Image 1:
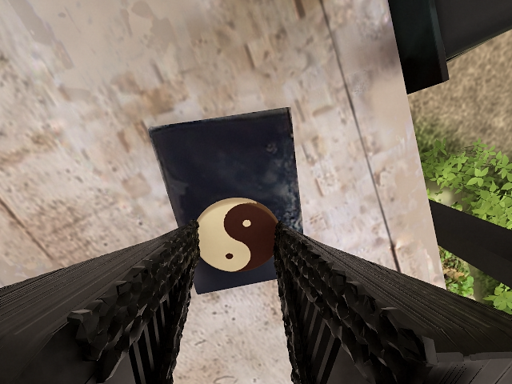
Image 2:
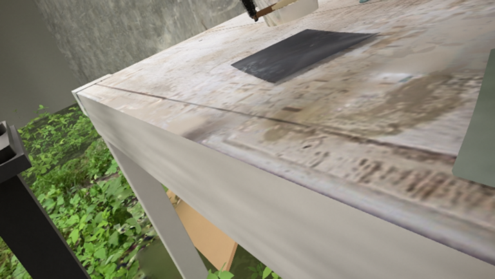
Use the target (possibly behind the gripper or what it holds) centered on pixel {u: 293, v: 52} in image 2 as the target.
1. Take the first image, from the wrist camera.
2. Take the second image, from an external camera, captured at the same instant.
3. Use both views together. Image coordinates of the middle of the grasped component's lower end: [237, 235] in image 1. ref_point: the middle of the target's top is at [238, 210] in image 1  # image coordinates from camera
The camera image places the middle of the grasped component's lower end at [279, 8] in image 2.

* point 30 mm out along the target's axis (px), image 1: [237, 232]
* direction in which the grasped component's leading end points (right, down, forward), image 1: [-0.08, -0.40, 0.91]
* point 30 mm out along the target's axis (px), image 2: [281, 13]
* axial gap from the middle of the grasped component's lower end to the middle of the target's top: 34 mm
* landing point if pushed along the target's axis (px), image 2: [293, 52]
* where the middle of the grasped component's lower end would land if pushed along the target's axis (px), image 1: [238, 209]
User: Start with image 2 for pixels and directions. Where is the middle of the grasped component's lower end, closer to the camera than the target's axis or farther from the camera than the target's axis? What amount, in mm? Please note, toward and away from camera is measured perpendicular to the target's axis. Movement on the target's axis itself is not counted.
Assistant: 1 mm closer
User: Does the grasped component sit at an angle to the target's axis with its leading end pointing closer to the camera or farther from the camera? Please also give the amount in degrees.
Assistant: 6.7° closer
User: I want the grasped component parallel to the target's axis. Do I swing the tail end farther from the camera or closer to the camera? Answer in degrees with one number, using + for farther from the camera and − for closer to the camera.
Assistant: -6.7
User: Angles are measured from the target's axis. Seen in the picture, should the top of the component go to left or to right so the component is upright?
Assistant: right
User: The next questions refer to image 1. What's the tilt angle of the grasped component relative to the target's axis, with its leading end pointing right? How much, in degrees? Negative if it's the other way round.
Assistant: -1.0
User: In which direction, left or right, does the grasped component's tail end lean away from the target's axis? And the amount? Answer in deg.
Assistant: 1.0° right
